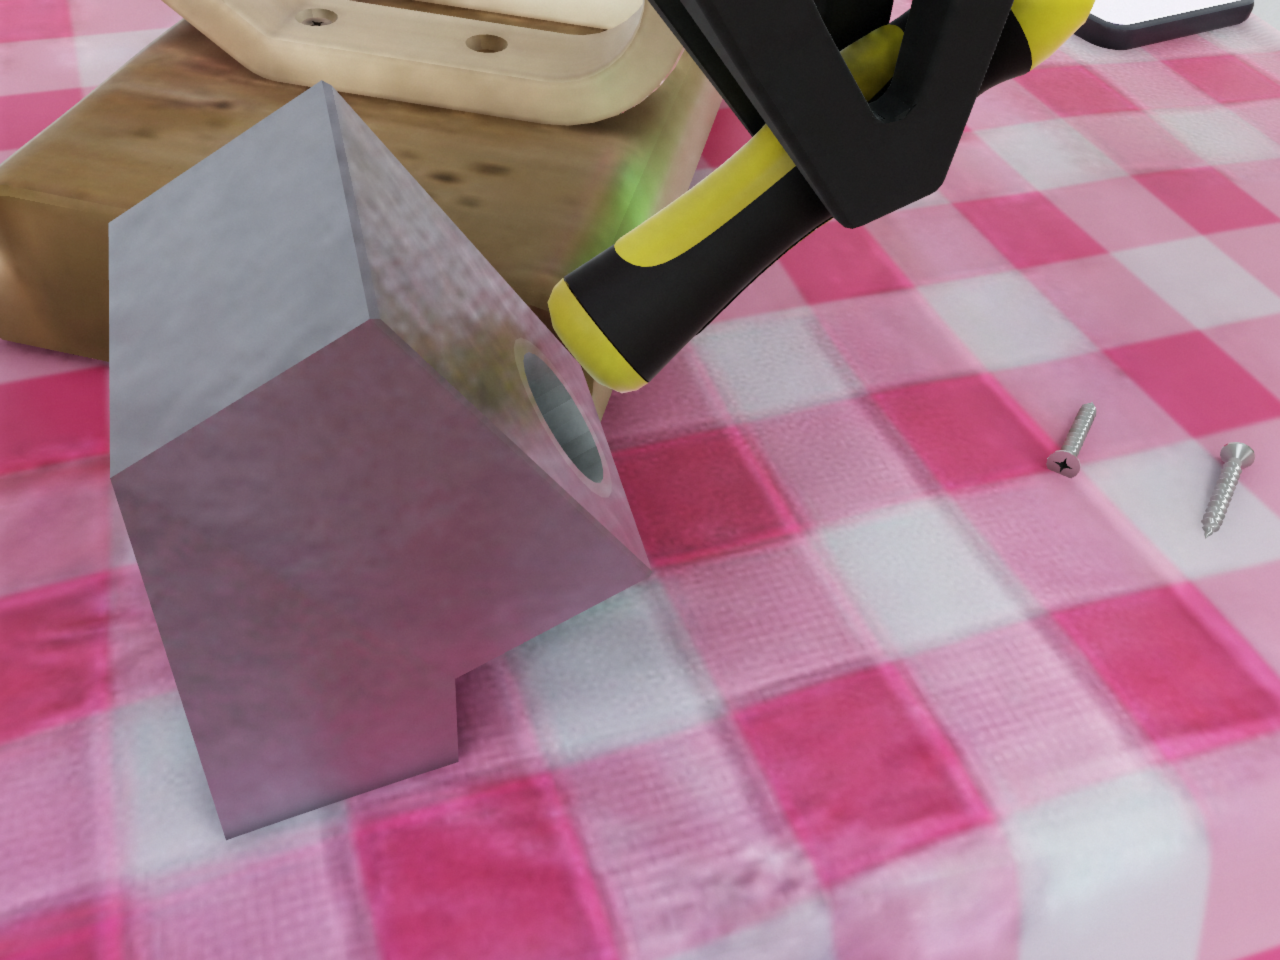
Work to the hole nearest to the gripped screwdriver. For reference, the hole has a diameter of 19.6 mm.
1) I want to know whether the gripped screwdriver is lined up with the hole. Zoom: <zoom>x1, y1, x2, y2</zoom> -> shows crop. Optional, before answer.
<zoom>410, 150, 850, 590</zoom>
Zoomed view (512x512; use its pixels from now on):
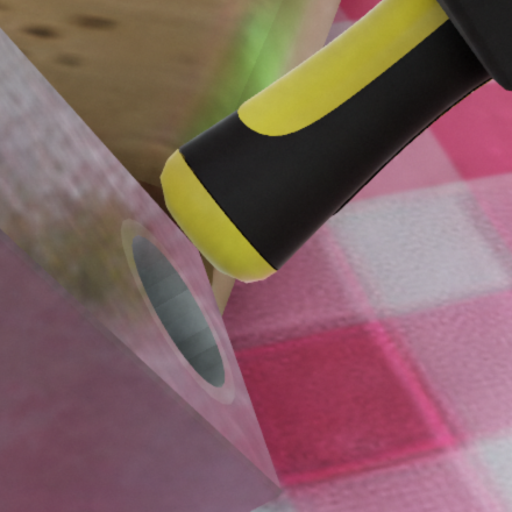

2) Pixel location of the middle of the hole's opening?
(179, 311)

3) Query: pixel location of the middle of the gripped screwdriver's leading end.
(194, 238)

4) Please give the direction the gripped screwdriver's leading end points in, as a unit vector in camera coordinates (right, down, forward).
[-0.78, 0.62, 0.12]

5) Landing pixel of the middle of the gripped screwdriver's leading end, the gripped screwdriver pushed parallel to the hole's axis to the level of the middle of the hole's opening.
(163, 256)

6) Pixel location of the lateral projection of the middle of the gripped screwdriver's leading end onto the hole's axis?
(212, 292)

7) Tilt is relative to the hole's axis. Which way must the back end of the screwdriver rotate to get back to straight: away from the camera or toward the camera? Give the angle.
Toward the camera, 5.6°

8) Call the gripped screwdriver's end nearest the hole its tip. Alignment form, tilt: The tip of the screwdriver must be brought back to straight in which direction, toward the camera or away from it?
The tip must be brought back 5.6° away from the camera.

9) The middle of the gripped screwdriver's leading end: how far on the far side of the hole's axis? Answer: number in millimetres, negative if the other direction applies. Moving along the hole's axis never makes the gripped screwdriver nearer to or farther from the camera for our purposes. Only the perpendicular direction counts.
6.6

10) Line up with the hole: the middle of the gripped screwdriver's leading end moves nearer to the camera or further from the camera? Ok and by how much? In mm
6.6 mm nearer

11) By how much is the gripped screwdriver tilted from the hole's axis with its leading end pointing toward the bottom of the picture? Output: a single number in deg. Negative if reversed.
9.3

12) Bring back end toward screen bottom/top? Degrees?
Toward screen bottom, 9.3°
